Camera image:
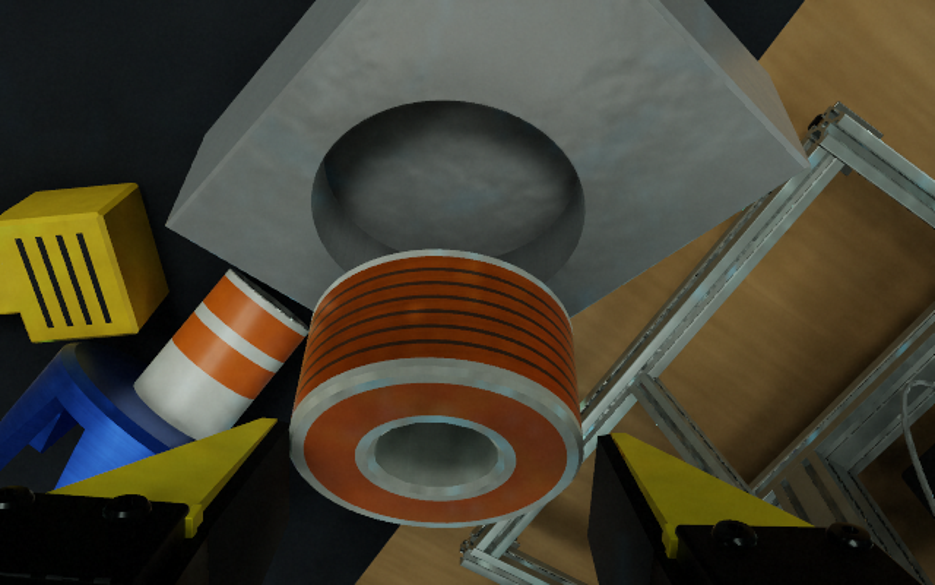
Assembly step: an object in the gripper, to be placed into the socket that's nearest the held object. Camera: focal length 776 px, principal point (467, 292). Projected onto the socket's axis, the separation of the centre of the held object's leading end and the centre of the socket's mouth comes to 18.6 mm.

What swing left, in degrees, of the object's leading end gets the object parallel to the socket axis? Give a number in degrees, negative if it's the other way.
0
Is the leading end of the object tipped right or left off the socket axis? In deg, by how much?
0°
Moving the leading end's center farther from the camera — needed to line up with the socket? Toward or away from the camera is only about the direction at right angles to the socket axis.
no
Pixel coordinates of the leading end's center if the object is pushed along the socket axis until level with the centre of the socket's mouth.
(446, 264)
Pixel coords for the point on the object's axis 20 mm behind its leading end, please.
(436, 441)
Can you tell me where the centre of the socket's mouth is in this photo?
(448, 218)
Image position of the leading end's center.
(442, 340)
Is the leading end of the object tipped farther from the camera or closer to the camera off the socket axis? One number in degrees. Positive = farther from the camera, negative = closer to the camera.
0
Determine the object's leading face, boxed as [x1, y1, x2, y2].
[311, 246, 572, 414]
